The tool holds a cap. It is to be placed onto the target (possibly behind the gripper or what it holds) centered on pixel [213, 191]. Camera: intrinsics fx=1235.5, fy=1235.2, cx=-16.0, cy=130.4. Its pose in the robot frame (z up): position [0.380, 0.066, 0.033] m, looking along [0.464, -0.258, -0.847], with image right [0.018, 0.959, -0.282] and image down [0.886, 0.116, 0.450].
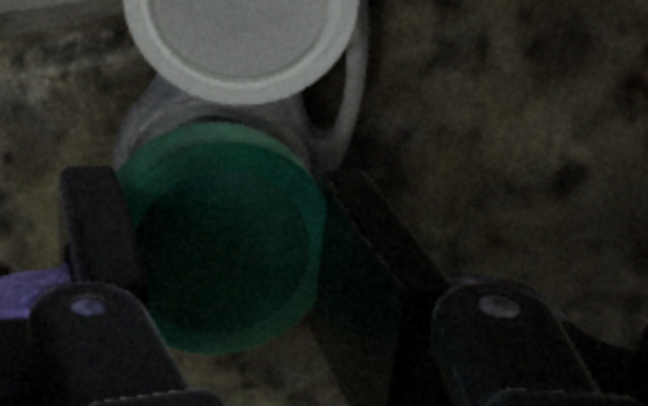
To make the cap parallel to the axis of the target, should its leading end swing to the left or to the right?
Right
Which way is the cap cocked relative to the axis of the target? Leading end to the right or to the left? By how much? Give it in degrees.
Left, 15.5°
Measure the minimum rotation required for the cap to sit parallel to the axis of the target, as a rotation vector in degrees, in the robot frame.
[17, 8, 0]
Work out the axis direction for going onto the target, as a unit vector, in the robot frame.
[0.00, 0.00, -1.00]
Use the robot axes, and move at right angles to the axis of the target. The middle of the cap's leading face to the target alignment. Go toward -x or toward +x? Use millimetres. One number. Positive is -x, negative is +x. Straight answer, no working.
0
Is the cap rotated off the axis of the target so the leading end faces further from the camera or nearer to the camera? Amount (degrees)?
Further, 10.8°
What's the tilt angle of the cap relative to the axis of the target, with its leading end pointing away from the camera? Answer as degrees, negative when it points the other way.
10.8
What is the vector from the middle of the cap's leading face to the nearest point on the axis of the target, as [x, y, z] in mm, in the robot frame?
[0.4, -0.4, 0.0]
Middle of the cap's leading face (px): (207, 226)
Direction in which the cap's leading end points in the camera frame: [-0.01, -0.33, 0.94]
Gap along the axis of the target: 10 mm
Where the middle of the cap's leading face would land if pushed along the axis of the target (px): (216, 189)
